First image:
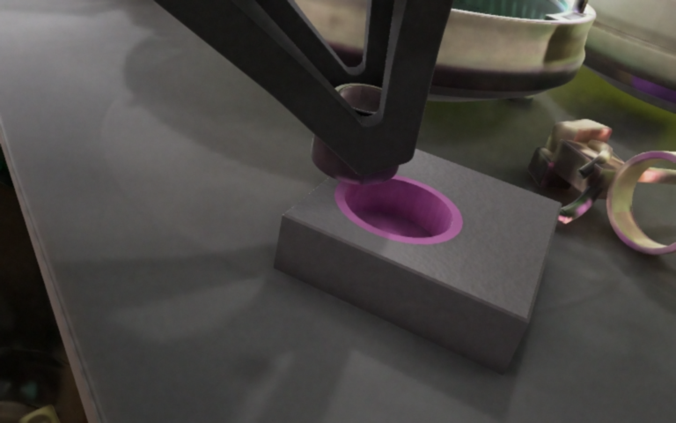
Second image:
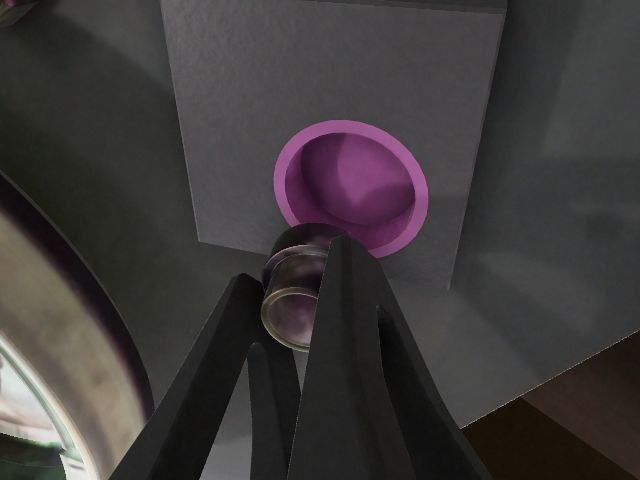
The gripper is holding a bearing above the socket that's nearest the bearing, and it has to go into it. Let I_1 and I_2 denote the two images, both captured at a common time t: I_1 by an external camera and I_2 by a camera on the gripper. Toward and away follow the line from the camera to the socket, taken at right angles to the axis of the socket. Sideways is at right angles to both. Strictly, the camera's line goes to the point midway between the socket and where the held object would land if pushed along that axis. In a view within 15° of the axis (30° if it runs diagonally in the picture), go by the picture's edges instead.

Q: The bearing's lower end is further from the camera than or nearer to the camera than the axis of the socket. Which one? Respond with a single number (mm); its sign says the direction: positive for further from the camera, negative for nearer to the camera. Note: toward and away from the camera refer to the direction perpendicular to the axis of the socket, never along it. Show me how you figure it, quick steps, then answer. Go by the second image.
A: The second image: leading end at (322, 265), socket at (347, 195)
The first image: leading end at (354, 160), socket at (398, 205)
Let g be the gap along the axis, d the offset away from the second image's camera, and s the offset to the right in the second image
s ≈ 1.7 mm
In the second image it looks 17.2 mm out along the axis: 0.55 g + 0.84 d - 0.01 s = 17.2
In the first image it looks 8.4 mm out along the axis: 0.88 g + 0.26 d - 0.41 s = 8.4
Solving: g = 5.3 mm, d = 17.0 mm
Answer: 17.0
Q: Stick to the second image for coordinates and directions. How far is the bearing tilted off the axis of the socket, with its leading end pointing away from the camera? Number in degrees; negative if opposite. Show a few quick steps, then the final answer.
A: Leading end at (322, 265)
10 mm back along its center line: (312, 292)
If it were straight, that would be at (309, 292)
The difference has a component of 1.0 px nearer to the camera
At about 3.26 px/mm, that's 1.0 / 3.26 = 0.3 mm
Its tail end leans asin(0.3 / 10) = 2° that way, so its leading end points further from the camera
Answer: 2
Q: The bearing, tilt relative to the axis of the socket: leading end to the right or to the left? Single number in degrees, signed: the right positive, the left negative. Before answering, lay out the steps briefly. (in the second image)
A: Leading end at (322, 265)
10 mm back along its center line: (312, 292)
If it were straight, that would be at (309, 292)
The difference has a component of 3.6 px to the right
At about 4.57 px/mm, that's 3.6 / 4.57 = 0.8 mm
Its tail end leans asin(0.8 / 10) = 5° that way, so its leading end points to the left
Answer: -5
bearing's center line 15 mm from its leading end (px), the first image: (364, 112)
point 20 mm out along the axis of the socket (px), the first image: (418, 138)
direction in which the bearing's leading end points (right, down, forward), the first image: [-0.16, 0.80, 0.58]
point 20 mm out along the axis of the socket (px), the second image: (322, 247)
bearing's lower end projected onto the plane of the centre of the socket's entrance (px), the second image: (328, 251)
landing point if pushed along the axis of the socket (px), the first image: (350, 177)
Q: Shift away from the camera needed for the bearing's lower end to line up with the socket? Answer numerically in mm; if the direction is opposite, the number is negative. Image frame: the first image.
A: -8.4
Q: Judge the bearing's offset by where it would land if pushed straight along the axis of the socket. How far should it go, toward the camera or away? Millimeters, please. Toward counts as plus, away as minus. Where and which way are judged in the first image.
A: +8.4 mm
